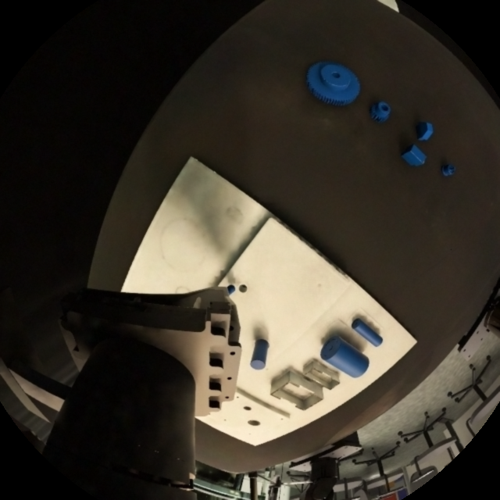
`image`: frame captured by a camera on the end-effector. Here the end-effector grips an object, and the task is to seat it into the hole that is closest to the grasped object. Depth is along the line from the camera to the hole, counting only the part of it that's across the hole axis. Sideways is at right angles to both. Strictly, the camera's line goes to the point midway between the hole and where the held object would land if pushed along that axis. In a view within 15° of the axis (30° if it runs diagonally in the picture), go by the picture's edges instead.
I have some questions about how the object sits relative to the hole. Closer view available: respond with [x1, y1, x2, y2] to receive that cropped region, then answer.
[190, 230, 290, 330]
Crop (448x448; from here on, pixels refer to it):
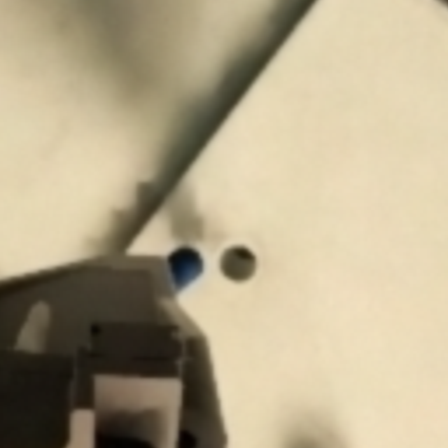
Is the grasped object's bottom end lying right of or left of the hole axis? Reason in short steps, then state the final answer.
Leading end at (187, 262), hole at (237, 264)
Gap along the axis ≈ 6.7 mm
Pushed straight in, it lands at (195, 251)
Its miss has a component of 42.9 px left
Scale that way ≈ 4.33 px/mm
Offset = 42.9 / 4.33 = 9.9 mm
So: Left
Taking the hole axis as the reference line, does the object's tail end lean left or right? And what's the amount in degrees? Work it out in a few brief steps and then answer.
Leading end at (187, 262)
10 mm back along its center line: (169, 277)
If it were straight, that would be at (176, 279)
The difference has a component of 6.8 px left
At about 4.65 px/mm, that's 6.8 / 4.65 = 1.5 mm
Its tail end leans asin(1.5 / 10) = 9° that way, so its leading end points right
So: Left, 9 degrees
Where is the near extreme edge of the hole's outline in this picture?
(247, 248)
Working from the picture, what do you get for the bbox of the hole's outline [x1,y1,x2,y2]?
[219, 246, 256, 281]
